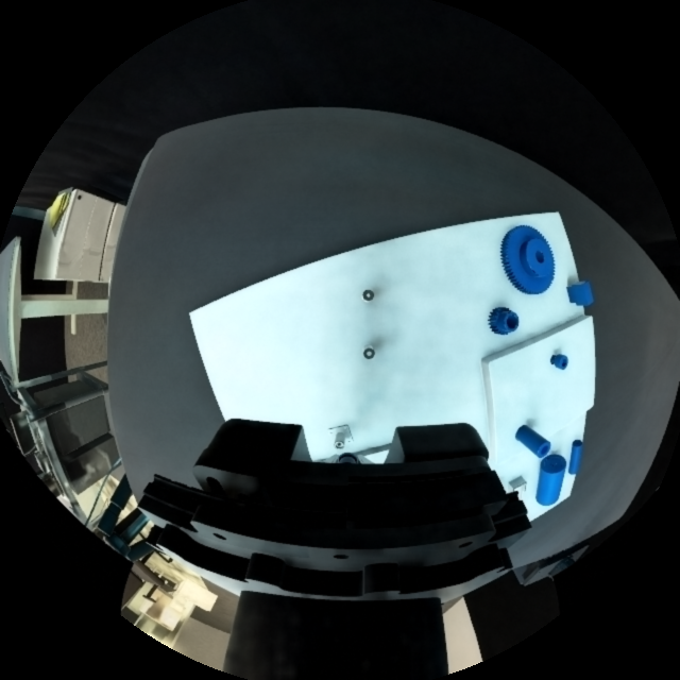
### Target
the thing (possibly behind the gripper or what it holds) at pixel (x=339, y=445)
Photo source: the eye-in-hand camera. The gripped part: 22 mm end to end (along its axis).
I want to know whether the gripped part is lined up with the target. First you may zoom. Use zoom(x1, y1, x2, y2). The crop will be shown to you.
zoom(280, 390, 390, 500)
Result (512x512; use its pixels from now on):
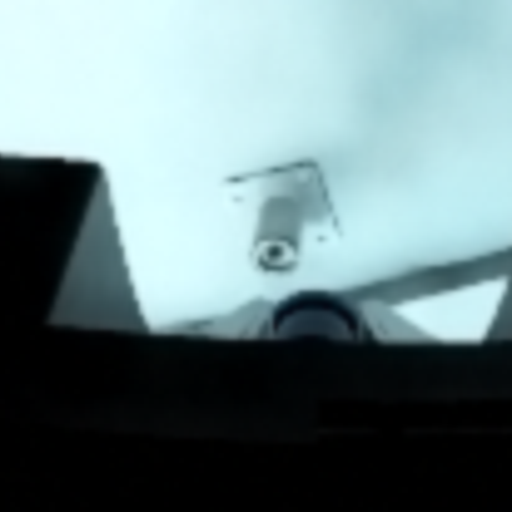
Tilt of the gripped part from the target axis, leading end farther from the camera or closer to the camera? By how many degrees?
7 degrees farther
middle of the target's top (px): [274, 257]
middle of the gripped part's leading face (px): [314, 329]
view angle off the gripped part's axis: 27 degrees
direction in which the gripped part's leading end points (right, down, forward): [0.06, 0.02, 1.00]
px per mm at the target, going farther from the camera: 4.9
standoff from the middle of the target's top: 21 mm
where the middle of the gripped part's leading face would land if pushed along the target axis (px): [319, 261]
